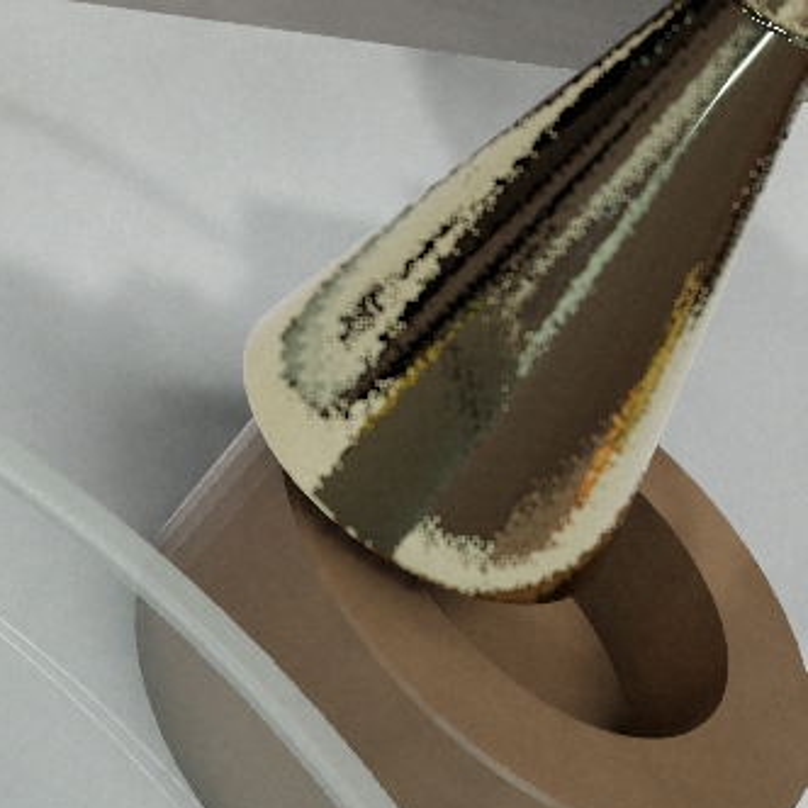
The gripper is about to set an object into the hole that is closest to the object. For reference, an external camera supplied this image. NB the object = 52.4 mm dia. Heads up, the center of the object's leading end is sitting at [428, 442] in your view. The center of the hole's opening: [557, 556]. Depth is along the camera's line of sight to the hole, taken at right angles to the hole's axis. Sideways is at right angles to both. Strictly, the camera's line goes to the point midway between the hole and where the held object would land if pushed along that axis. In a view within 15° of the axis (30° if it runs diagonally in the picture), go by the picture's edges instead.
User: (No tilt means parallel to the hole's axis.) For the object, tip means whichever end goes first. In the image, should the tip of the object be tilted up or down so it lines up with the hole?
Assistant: up
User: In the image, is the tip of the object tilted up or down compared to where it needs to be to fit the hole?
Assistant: down
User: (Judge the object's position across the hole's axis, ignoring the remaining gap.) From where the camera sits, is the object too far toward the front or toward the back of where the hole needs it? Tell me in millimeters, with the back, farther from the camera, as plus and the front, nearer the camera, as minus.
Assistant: -6.1 mm
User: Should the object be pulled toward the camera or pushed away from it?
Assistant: pushed
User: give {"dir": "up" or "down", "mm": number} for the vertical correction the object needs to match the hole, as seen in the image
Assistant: {"dir": "down", "mm": 21.4}
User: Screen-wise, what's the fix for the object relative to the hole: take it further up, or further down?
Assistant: Take it further down on the screen.
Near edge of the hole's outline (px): [475, 648]
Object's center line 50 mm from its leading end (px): [676, 126]
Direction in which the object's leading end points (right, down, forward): [-0.38, 0.66, 0.65]
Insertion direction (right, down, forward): [-0.44, 0.61, 0.66]
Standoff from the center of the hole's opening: 2.9 mm
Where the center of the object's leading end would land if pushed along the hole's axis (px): [414, 456]
